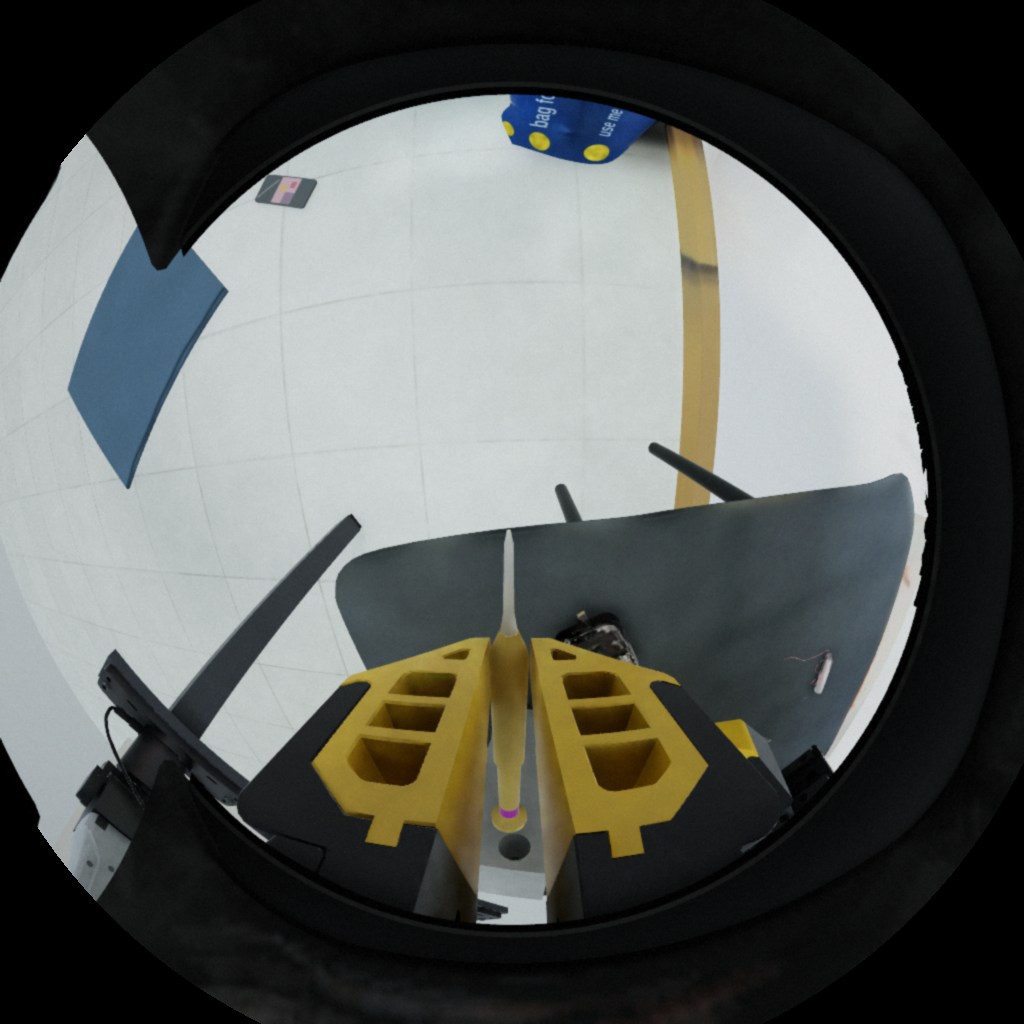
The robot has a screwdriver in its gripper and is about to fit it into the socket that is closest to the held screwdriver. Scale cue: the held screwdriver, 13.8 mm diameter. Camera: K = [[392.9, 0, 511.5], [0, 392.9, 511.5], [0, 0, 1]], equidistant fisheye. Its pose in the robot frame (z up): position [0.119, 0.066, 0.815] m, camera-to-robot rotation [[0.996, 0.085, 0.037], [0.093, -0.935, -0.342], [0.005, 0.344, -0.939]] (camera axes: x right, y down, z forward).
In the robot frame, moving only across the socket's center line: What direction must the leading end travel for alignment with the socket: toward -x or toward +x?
+x

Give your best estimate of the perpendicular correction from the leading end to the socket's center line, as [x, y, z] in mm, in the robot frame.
[1.9, 0.2, 0.1]

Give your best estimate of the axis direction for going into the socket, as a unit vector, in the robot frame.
[0.10, -0.99, 0.00]

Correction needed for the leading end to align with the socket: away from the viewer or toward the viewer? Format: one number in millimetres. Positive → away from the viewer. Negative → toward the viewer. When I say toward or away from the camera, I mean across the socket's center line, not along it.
-0.2

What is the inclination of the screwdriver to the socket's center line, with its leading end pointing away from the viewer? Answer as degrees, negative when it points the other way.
1

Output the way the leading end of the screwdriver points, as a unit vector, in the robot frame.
[0.09, -1.00, -0.02]

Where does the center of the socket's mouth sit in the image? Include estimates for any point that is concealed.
[514, 846]

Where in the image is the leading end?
[509, 819]

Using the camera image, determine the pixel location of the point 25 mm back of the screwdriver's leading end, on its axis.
[509, 792]

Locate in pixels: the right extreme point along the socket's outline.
[530, 846]

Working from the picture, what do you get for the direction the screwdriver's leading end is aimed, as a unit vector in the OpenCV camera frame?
[0.00, 0.93, 0.36]

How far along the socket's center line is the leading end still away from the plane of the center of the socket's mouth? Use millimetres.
33.8 mm

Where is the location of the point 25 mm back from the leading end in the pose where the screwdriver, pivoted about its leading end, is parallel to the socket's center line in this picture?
[508, 791]

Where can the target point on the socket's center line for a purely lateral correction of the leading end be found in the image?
[514, 819]

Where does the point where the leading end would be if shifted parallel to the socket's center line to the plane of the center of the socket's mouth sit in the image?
[510, 846]
